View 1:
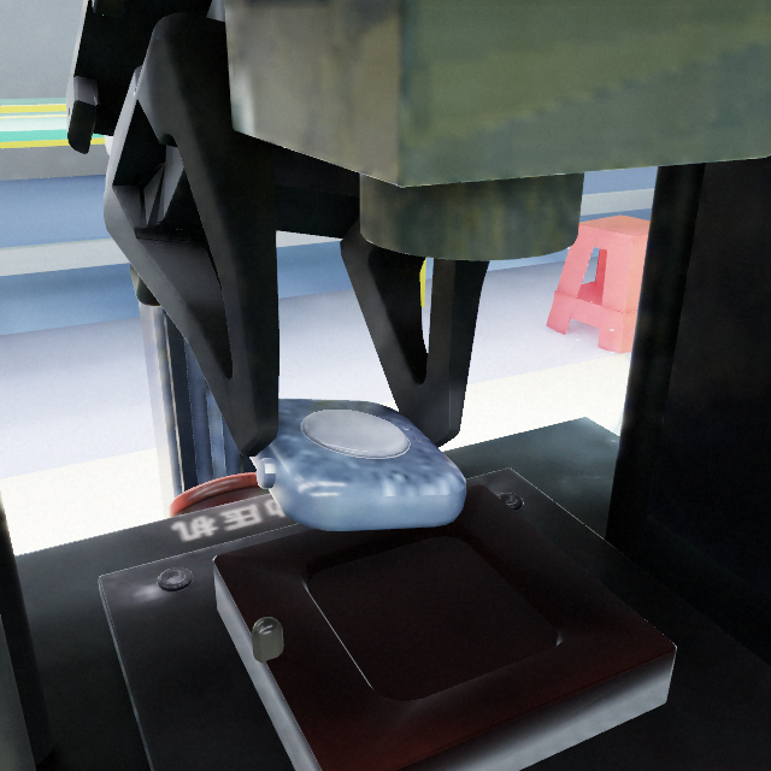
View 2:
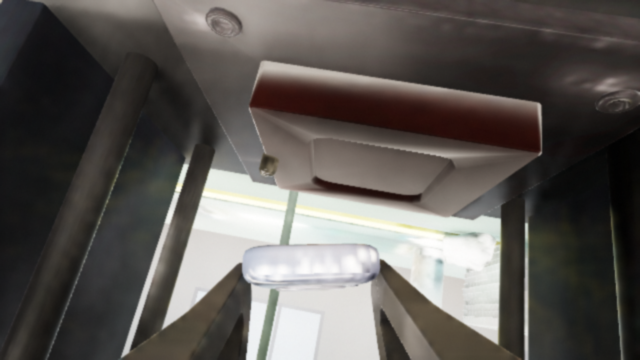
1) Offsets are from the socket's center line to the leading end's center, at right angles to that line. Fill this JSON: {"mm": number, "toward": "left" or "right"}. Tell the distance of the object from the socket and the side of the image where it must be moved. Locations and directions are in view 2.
{"mm": 16.9, "toward": "right"}
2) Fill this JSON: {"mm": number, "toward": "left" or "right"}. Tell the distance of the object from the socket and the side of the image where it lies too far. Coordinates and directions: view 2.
{"mm": 16.9, "toward": "left"}
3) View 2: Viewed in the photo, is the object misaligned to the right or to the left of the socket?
Left
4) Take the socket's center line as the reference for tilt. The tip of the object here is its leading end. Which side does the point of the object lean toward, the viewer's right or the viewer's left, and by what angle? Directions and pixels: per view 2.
The viewer's left, 12°
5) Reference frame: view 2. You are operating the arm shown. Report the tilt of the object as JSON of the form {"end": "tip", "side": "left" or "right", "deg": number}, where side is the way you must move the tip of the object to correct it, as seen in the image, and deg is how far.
{"end": "tip", "side": "right", "deg": 12}
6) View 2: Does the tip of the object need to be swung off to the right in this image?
Yes.
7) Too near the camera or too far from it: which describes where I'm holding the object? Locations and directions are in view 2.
Too near the camera.
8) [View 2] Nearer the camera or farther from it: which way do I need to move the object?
Farther from it.
